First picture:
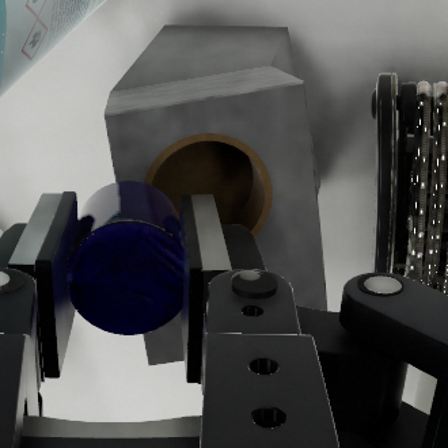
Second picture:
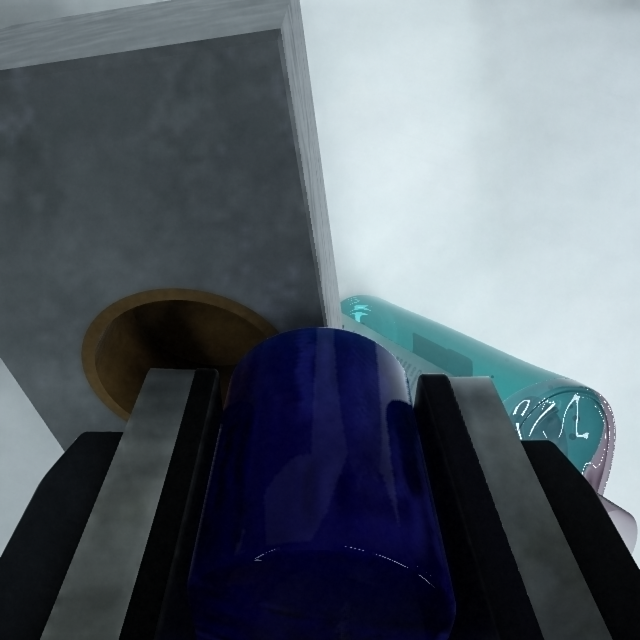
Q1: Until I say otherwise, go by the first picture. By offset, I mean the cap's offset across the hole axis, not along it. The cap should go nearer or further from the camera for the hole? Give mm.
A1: Nearer, 1.7 mm.
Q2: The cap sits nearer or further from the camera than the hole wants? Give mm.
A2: Further, 1.7 mm.
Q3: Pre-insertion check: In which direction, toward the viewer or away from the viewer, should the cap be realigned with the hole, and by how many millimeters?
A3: Toward the viewer, 1.7 mm
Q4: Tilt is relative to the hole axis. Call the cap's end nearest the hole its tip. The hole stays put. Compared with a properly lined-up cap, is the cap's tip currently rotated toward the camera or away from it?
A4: The tip is rotated 3° toward the camera.
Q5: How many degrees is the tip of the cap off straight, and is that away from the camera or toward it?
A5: 3°, toward the camera
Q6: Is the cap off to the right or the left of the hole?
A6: It's off to the left.
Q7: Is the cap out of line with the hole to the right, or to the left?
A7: left
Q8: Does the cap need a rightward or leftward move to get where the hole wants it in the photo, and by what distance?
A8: Rightward, 18.3 mm
